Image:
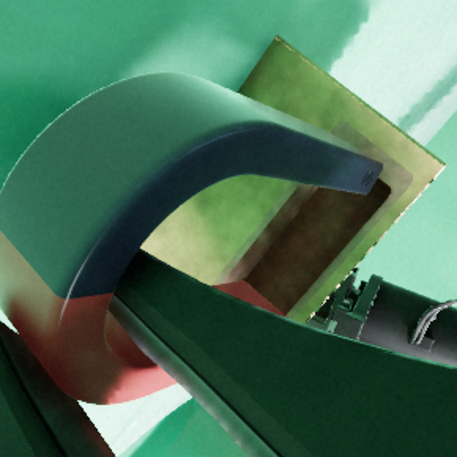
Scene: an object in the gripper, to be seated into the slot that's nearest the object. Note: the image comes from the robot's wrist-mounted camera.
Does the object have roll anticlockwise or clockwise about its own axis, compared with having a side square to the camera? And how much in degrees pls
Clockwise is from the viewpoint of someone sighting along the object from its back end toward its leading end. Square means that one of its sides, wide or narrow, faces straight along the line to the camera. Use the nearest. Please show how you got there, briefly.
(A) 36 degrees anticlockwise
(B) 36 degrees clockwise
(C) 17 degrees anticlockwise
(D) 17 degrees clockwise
Across its leading end, its midline runs from (253, 323) to (354, 146)
Square to the camera, that would run from (304, 346) to (295, 136)
So it's rolled about 36° clockwise
Answer: B
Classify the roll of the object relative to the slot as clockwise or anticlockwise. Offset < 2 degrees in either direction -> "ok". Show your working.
Across its leading end, its midline runs from (253, 323) to (354, 146)
Matched to the slot, that would run from (243, 313) to (367, 155)
So it's rolled about 8° anticlockwise
Answer: Anticlockwise
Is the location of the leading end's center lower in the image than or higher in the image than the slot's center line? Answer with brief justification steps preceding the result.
Leading end at (300, 241), slot at (297, 245)
Gap along the axis ≈ 8.8 mm
Pushed straight in, it lands at (307, 238)
Its miss has a component of 7.6 px toward the top of the picture
Scale that way ≈ 3.34 px/mm
Offset = 7.6 / 3.34 = 2.3 mm
Answer: Higher
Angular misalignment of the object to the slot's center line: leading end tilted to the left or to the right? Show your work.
Leading end at (300, 241)
50 mm back along its center line: (176, 246)
If it were straight, that would be at (231, 266)
The difference has a component of 58.7 px to the left
At about 4.94 px/mm, that's 58.7 / 4.94 = 11.9 mm
Its back end leans asin(11.9 / 50) = 14° that way, so its leading end points to the right
Answer: Right
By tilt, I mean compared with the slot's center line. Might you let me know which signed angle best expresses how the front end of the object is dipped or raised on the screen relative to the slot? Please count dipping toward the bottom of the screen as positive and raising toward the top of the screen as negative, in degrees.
+3°
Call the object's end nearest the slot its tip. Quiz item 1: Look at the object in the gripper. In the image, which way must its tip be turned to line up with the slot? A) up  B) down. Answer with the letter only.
A
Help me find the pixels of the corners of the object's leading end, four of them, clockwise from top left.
(324, 129), (387, 165), (278, 345), (230, 302)
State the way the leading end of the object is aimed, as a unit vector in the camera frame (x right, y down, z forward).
[0.55, -0.03, 0.83]
